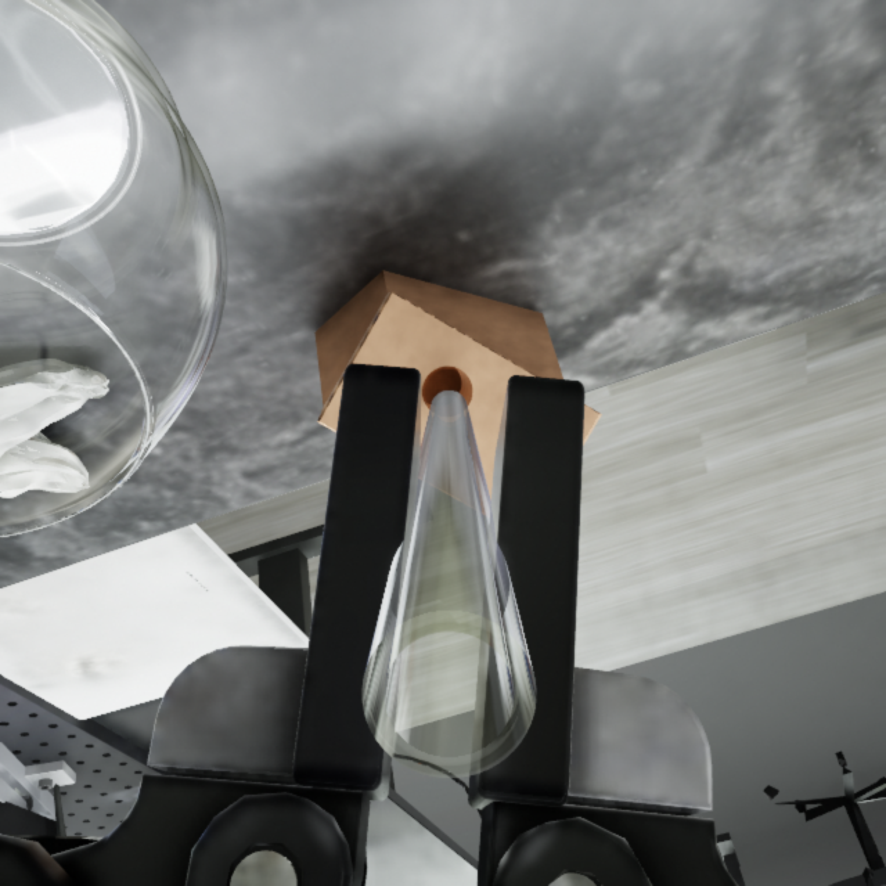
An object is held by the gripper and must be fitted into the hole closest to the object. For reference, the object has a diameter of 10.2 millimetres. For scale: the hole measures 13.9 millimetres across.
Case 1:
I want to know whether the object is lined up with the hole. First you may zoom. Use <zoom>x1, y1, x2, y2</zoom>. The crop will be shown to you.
<zoom>380, 330, 520, 470</zoom>
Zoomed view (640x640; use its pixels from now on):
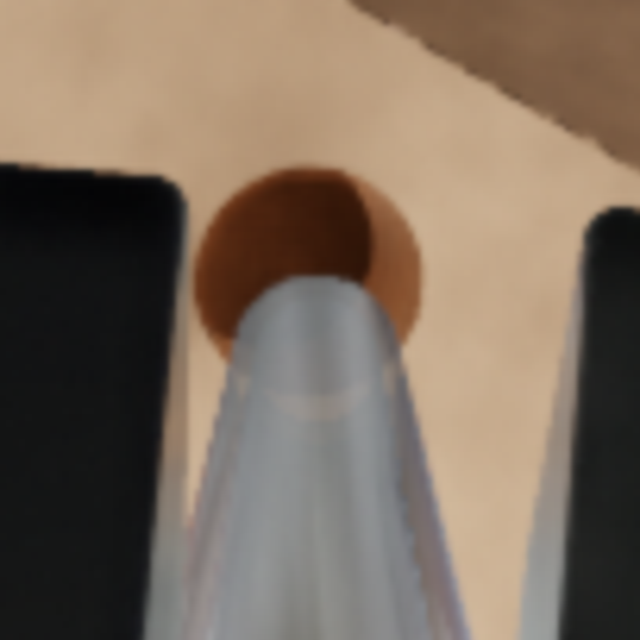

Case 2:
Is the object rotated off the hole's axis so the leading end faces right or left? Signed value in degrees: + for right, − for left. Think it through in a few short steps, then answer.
Leading end at (316, 359)
50 mm back along its center line: (316, 440)
If it were straight, that would be at (405, 460)
The difference has a component of 89.1 px left
At about 20.23 px/mm, that's 89.1 / 20.23 = 4.4 mm
Its rear end leans asin(4.4 / 50) = 5° that way, so its leading end points right
Final answer: 5

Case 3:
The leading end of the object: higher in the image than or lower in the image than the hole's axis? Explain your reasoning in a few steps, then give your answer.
Leading end at (316, 359), hole at (309, 281)
Gap along the axis ≈ 0.6 mm
Pushed straight in, it lands at (315, 358)
Its miss has a component of 76.4 px down in the image
Scale that way ≈ 16.44 px/mm
Offset = 76.4 / 16.44 = 4.6 mm
Final answer: Lower

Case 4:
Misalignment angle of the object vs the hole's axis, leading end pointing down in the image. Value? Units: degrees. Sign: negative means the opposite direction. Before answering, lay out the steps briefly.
Leading end at (316, 359)
50 mm back along its center line: (316, 440)
If it were straight, that would be at (405, 460)
The difference has a component of 20.8 px up in the image
At about 20.17 px/mm, that's 20.8 / 20.17 = 1.0 mm
Its rear end leans asin(1.0 / 50) = 1° that way, so its leading end points down in the image
Final answer: 1
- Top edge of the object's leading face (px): (316, 274)
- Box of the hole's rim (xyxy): [194, 166, 423, 396]
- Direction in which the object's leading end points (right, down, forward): [0.01, -0.12, 0.99]
